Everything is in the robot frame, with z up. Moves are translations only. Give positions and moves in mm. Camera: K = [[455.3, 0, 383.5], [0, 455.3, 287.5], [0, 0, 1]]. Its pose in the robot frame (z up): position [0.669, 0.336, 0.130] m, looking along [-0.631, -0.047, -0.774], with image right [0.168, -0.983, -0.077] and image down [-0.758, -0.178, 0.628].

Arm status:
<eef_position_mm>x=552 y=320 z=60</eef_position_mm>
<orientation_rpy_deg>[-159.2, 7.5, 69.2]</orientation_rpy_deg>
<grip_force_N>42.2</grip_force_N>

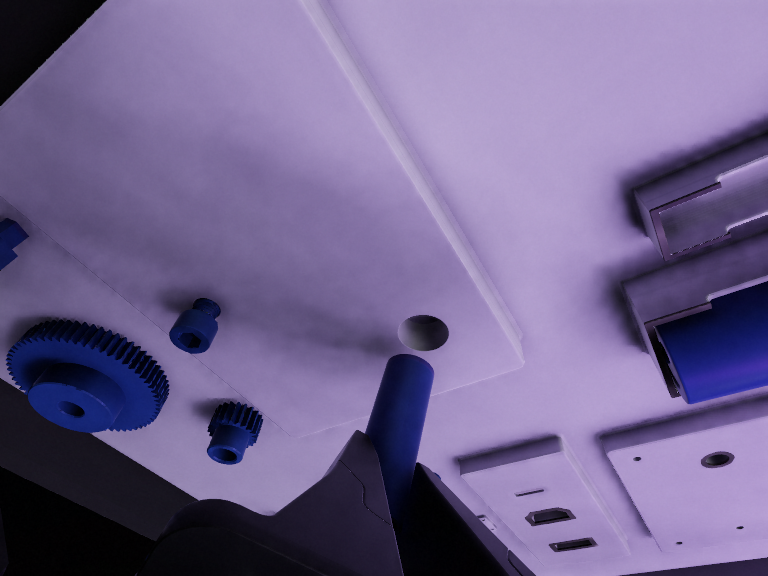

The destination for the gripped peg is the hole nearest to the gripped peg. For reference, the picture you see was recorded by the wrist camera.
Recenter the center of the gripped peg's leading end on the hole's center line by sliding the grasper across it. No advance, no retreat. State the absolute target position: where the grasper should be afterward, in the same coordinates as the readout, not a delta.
x=559 y=317 z=60

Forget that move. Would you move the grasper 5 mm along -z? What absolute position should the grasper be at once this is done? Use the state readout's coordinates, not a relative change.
x=552 y=320 z=55
